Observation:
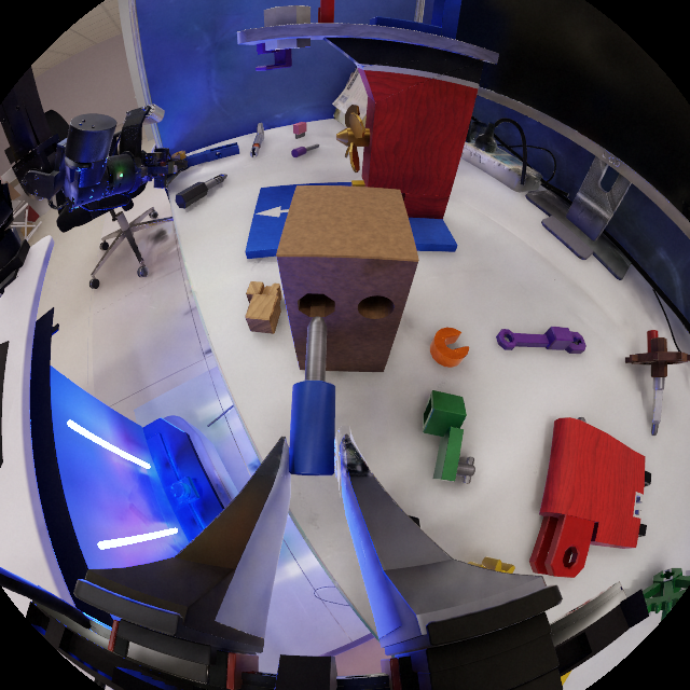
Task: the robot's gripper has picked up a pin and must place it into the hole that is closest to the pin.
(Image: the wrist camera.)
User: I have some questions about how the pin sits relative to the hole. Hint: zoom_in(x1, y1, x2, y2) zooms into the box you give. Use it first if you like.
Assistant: zoom_in(200, 220, 460, 480)
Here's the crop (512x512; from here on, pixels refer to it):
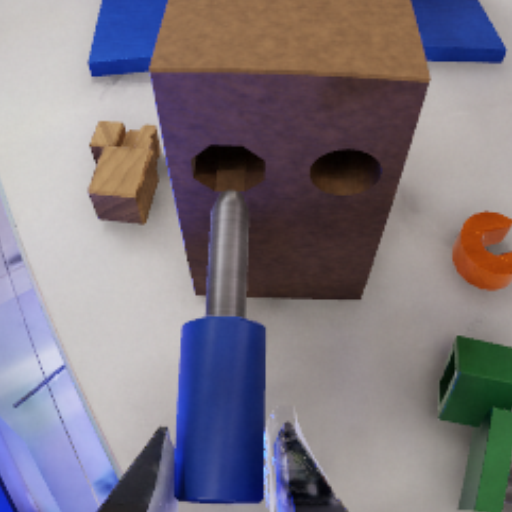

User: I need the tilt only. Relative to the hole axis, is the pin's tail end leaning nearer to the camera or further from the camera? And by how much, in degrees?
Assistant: 7 deg further

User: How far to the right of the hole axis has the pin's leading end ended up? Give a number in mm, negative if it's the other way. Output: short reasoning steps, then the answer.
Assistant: Leading end at [231, 195], hole at [228, 169]
Gap along the axis ≈ 11.2 mm
Pushed straight in, it lands at [234, 155]
Its miss has a component of 5.2 px to the right
Scale that way ≈ 4.35 px/mm
Offset = 5.2 / 4.35 = 1.2 mm
Final answer: 1.2

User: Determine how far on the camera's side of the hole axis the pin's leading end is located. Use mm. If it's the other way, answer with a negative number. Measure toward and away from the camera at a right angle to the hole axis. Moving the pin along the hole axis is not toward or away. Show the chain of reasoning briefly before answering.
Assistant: Leading end at [231, 195], hole at [228, 169]
Gap along the axis ≈ 11.2 mm
Pushed straight in, it lands at [234, 155]
Its miss has a component of 14.5 px nearer to the camera
Scale that way ≈ 2.79 px/mm
Offset = 14.5 / 2.79 = 5.2 mm
Final answer: 5.2

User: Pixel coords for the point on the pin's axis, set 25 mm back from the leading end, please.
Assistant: [225, 306]

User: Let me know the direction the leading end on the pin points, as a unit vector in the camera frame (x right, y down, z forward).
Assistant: [0.00, -0.91, 0.42]

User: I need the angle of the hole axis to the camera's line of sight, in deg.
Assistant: 51

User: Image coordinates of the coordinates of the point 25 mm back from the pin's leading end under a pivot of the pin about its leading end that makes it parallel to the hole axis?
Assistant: [223, 300]
